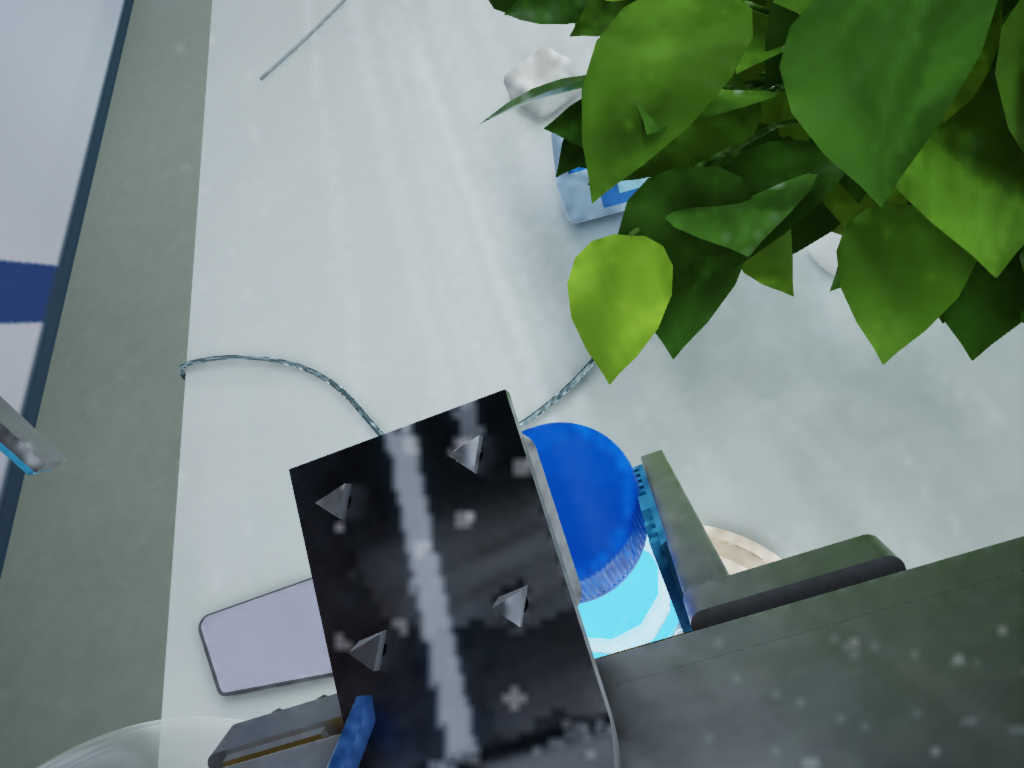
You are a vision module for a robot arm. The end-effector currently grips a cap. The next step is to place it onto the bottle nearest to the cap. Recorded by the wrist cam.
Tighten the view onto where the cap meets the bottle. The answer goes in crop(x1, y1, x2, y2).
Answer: crop(410, 400, 720, 710)
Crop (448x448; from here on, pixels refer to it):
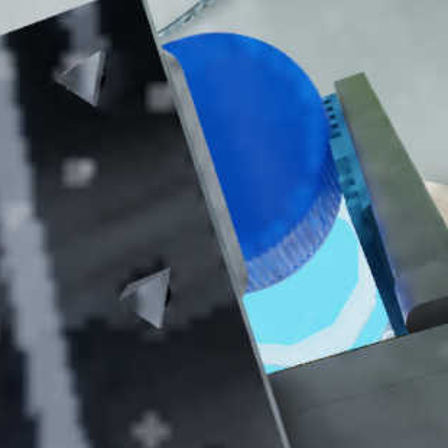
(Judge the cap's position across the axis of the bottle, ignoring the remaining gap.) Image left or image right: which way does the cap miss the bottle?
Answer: Image left
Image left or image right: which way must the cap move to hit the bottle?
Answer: Image right
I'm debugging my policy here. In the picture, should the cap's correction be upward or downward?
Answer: Downward
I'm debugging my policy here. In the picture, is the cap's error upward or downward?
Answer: Upward
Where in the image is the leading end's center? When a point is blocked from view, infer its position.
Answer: (230, 180)
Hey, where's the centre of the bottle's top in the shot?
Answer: (272, 255)
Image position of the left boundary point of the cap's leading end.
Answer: (123, 192)
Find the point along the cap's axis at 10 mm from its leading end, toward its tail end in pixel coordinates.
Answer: (216, 161)
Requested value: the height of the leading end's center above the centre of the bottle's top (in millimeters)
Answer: 20.9
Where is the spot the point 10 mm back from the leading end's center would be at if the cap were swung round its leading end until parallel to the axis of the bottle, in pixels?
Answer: (216, 162)
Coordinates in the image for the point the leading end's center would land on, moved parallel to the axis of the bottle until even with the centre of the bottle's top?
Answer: (255, 214)
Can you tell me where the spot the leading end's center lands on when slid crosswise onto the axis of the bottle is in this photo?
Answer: (248, 225)
